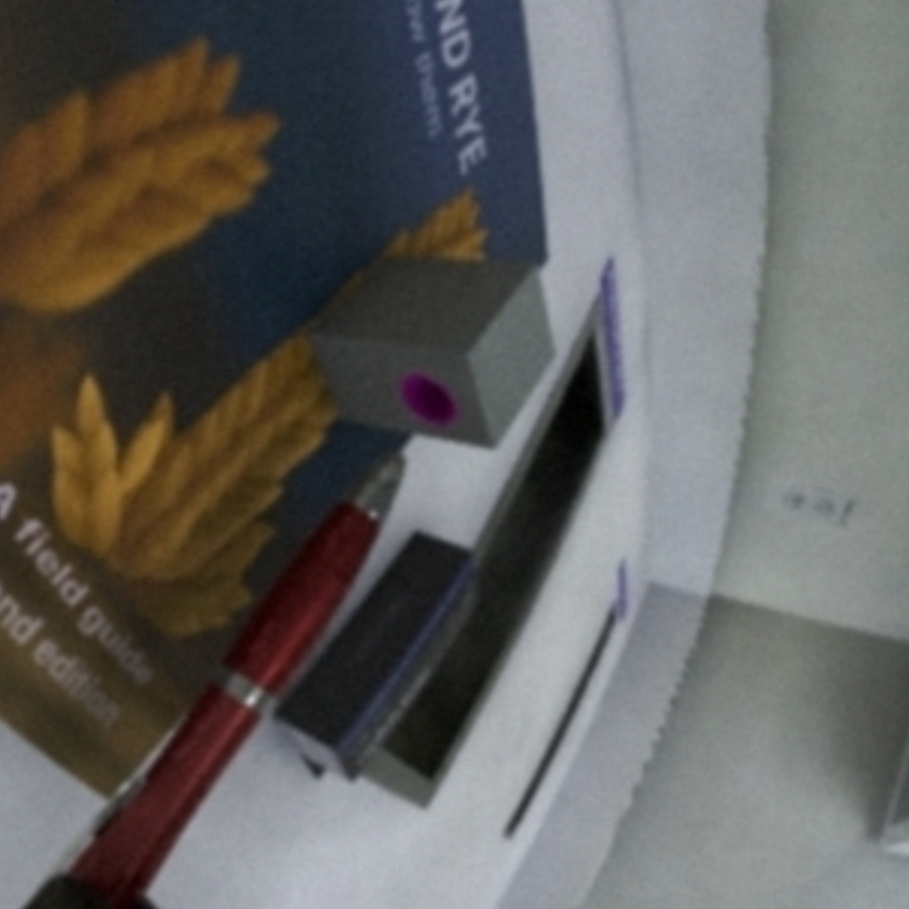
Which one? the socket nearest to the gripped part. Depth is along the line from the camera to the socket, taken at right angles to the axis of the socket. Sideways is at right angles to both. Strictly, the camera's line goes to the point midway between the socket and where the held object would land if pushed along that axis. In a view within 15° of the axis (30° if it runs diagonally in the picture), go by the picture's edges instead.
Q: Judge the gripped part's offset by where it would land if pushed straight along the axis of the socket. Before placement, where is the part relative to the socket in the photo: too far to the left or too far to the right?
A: It's too far to the right.
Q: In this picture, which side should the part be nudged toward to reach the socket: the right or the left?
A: It should be nudged toward the left.
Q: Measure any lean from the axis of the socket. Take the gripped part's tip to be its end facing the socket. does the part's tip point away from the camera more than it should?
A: no
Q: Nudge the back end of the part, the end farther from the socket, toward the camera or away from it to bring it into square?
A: Toward the camera
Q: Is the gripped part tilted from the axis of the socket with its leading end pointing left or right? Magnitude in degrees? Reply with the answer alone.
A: 5° left
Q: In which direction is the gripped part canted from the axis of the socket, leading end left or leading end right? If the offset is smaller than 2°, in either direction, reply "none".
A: Left
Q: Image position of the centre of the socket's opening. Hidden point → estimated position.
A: (428,400)
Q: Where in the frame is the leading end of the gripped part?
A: (398,455)
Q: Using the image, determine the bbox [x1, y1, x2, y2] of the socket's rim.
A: [405, 378, 452, 420]
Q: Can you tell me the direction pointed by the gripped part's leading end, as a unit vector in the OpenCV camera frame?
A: [0.50, -0.68, 0.54]
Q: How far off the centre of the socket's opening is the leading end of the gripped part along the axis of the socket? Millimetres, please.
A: 15.4 mm
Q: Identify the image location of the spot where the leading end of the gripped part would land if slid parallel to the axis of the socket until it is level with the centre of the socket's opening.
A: (436,406)
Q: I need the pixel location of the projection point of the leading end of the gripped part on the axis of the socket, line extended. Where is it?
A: (390,448)
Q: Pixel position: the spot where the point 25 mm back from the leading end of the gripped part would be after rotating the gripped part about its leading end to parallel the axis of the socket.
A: (327,546)
